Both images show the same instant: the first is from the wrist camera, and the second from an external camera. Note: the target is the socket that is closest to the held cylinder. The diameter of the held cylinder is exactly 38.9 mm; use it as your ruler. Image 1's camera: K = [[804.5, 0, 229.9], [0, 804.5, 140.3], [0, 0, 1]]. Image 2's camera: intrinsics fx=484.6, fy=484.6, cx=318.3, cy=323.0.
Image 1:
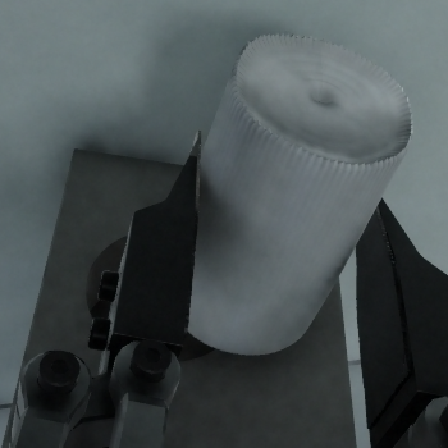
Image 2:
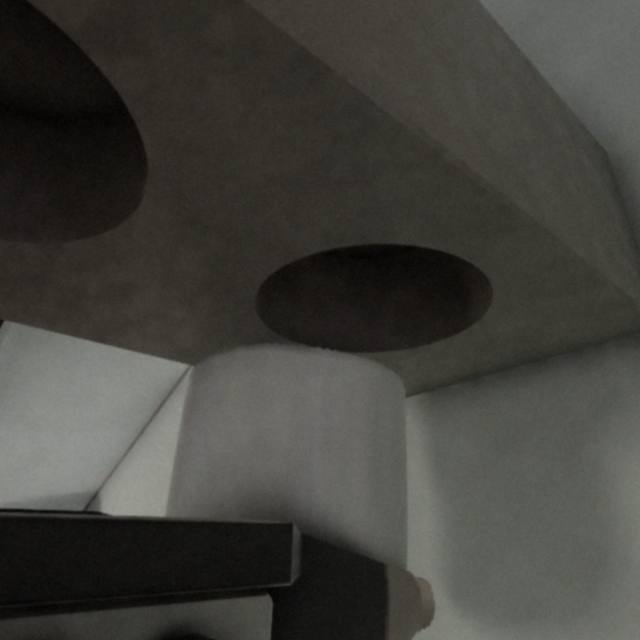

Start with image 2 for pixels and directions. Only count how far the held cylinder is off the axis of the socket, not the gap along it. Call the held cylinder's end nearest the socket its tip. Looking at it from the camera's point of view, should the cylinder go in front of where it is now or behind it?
front
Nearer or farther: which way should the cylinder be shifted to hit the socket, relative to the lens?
Nearer
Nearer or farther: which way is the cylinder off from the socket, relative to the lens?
Farther
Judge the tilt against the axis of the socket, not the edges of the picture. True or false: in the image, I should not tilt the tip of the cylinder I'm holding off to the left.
False
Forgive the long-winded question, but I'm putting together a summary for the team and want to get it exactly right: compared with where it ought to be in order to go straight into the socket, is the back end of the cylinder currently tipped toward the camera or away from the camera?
Away
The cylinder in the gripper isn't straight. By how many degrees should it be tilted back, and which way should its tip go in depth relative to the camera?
2°, tip away from the camera
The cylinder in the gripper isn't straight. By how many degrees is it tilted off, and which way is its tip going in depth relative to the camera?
2°, tip toward the camera
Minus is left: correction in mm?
13 mm
